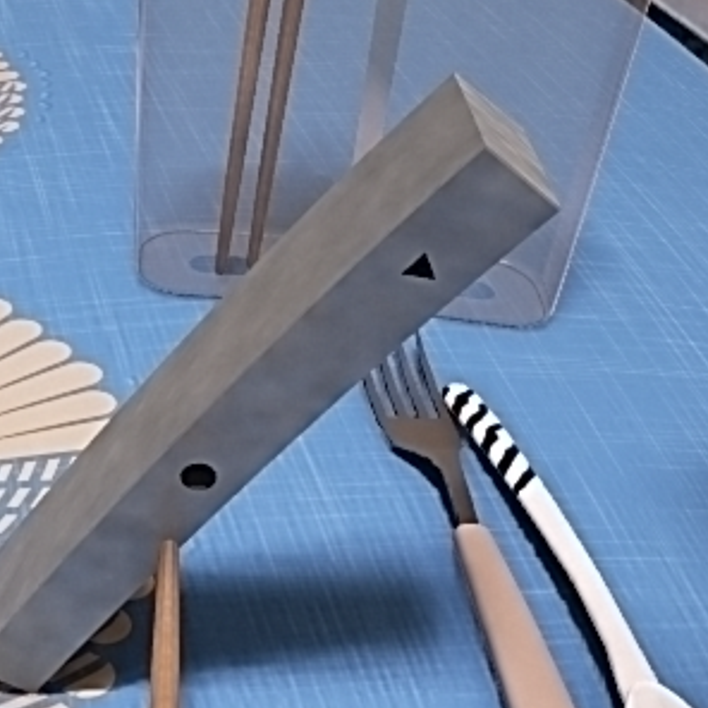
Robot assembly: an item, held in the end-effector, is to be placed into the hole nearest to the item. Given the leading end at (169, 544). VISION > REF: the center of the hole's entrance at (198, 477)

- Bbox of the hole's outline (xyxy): [179, 463, 217, 490]
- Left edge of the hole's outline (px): (179, 476)
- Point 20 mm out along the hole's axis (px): (197, 548)
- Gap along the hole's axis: 0.3 mm
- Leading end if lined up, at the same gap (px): (198, 477)
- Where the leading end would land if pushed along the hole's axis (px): (169, 543)

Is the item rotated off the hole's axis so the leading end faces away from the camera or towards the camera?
Away

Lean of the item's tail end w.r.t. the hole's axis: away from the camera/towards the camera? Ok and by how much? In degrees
Towards, 5°

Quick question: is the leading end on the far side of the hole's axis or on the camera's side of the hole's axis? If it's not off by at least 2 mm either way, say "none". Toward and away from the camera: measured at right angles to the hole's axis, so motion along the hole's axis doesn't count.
Far side

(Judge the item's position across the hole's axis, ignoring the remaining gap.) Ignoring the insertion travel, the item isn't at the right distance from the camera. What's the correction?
Bring it closer to the camera.
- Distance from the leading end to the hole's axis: 18.2 mm
